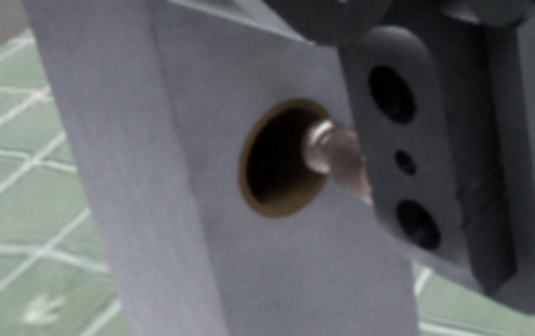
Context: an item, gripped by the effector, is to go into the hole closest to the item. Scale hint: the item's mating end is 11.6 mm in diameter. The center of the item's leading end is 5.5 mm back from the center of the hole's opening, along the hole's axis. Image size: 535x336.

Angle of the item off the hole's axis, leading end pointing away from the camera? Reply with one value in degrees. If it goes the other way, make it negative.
3
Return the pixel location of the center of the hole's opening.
(289, 158)
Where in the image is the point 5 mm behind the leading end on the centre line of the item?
(341, 151)
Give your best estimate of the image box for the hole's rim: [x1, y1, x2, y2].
[246, 107, 329, 209]
